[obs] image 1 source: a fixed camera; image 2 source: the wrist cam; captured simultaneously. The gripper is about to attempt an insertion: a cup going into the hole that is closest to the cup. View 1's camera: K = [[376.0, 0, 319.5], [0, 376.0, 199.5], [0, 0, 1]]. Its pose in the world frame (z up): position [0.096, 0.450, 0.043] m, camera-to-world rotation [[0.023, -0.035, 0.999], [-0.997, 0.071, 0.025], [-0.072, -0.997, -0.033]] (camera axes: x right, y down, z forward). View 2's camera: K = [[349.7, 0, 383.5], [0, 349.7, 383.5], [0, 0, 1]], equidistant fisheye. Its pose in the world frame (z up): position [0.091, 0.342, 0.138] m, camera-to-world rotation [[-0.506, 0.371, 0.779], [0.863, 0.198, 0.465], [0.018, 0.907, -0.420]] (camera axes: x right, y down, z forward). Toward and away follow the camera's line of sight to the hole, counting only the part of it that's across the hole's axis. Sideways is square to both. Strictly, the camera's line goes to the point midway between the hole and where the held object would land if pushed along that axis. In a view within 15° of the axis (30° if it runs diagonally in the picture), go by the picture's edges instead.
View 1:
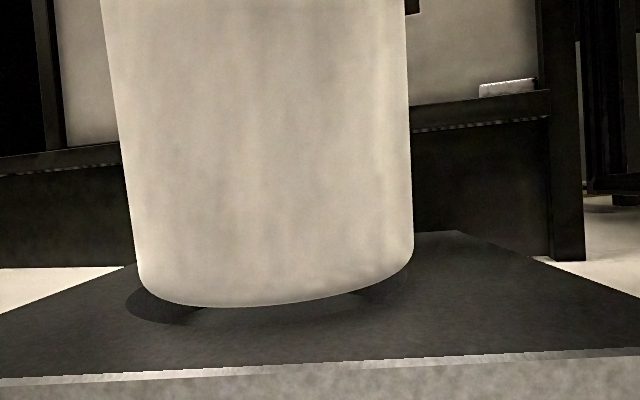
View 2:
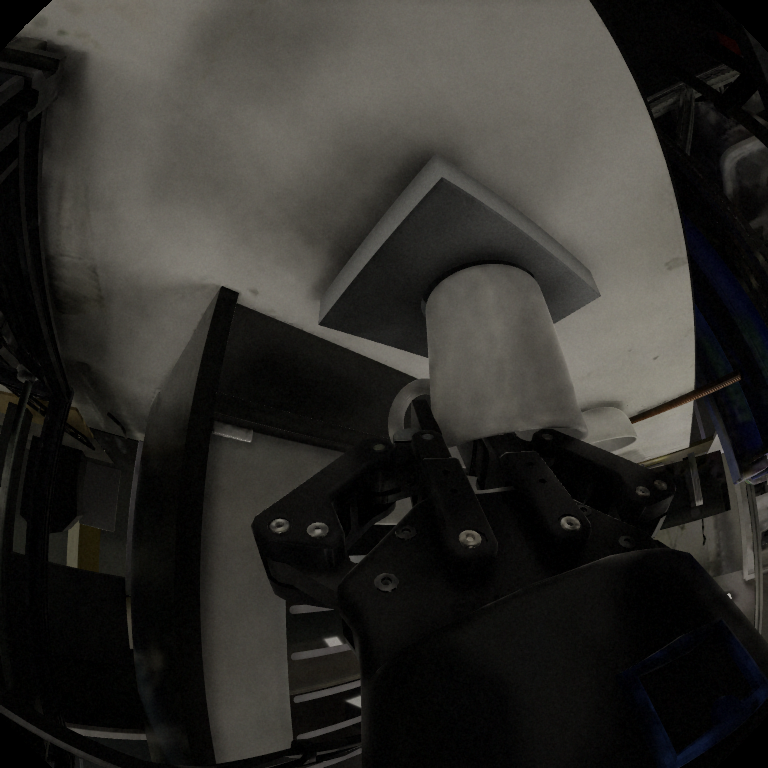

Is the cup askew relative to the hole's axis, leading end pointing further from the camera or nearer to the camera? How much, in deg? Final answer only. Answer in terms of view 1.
0 degrees
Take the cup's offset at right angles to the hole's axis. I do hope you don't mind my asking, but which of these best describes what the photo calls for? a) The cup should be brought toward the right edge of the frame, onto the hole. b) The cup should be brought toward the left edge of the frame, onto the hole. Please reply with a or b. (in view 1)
b
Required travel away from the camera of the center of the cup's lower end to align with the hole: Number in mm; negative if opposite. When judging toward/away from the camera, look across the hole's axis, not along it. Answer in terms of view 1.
4.4
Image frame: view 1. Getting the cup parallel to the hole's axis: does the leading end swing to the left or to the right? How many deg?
left, 1 degree
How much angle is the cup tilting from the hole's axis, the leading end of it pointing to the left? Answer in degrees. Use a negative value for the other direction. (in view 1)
-1
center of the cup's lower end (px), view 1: x=283, y=271
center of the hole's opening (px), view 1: x=272, y=277
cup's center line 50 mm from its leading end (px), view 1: x=264, y=65
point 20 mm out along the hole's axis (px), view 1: x=266, y=199
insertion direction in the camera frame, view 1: [0.07, 1.00, 0.03]
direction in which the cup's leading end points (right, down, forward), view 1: [0.09, 1.00, 0.03]
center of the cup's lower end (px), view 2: x=482, y=299
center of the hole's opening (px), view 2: x=481, y=302
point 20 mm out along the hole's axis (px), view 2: x=487, y=332
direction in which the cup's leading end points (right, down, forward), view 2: [-0.03, -0.91, 0.41]
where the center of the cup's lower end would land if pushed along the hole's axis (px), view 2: x=482, y=296
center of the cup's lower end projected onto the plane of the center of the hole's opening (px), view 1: x=283, y=280
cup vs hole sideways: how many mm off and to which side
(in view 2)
1.0 mm, right
